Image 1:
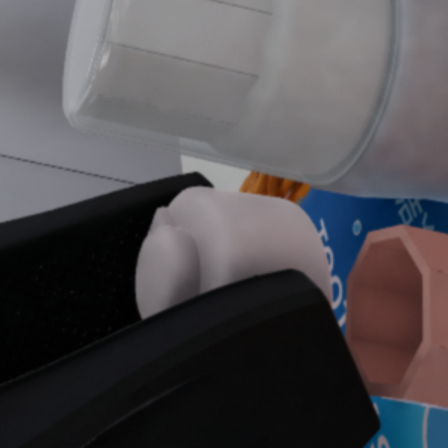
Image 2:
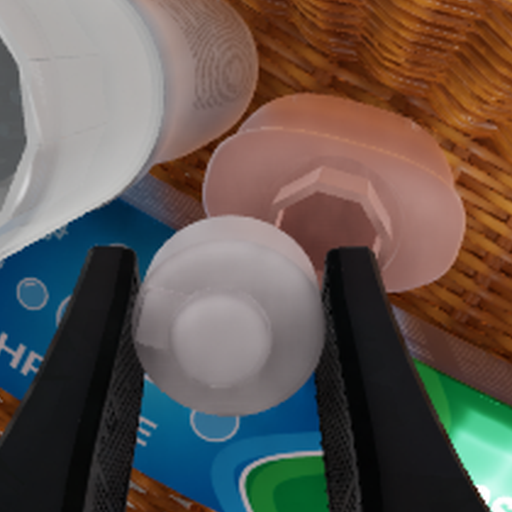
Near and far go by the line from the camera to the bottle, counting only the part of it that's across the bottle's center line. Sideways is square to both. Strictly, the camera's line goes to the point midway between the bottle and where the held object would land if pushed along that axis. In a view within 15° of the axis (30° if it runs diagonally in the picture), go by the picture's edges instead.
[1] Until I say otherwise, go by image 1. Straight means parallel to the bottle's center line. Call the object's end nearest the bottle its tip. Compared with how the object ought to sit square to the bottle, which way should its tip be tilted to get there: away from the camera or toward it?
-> Toward it
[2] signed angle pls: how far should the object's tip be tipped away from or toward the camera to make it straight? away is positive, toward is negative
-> -7°
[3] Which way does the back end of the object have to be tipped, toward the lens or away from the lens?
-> Away from the lens
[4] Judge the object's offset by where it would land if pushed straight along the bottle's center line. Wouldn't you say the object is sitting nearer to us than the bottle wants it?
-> No
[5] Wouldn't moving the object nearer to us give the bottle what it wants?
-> Yes
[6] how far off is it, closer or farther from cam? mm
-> farther, 14.3 mm
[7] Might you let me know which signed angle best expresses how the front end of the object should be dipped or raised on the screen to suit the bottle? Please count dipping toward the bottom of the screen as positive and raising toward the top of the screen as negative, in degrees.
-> +4°
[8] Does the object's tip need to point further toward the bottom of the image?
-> Yes
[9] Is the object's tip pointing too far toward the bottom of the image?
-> No
